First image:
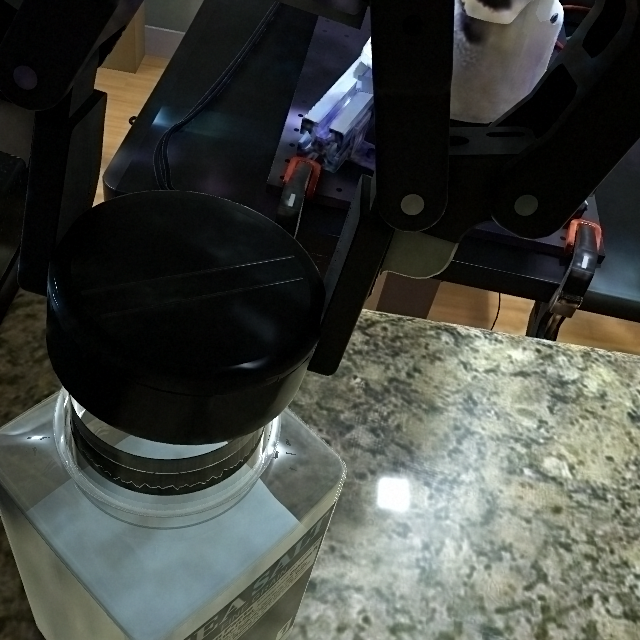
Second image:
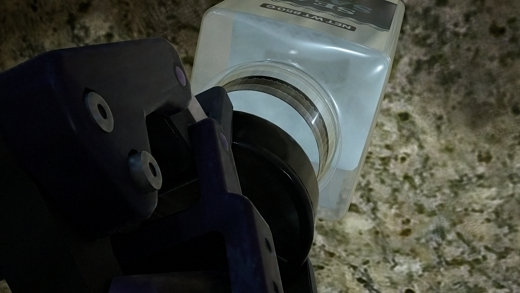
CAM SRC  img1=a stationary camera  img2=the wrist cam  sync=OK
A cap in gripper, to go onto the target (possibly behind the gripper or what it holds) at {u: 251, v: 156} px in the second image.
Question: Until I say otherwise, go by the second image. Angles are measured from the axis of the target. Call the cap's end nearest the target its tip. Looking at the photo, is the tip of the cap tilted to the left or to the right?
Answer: To the left.

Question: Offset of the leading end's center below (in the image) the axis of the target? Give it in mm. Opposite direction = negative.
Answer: 4.1

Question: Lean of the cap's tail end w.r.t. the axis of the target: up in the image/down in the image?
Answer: down

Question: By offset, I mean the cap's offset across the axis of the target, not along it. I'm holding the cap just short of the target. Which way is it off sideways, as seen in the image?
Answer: Left.

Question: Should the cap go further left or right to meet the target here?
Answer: right
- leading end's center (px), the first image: [181, 339]
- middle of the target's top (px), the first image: [171, 374]
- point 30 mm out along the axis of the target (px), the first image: [172, 285]
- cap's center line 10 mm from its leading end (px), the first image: [188, 307]
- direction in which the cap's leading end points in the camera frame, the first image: [-0.27, 0.67, 0.69]
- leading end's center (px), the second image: [231, 189]
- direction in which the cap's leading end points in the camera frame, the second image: [0.16, -0.45, 0.88]
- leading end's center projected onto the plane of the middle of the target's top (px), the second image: [246, 167]
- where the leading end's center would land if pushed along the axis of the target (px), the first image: [179, 387]
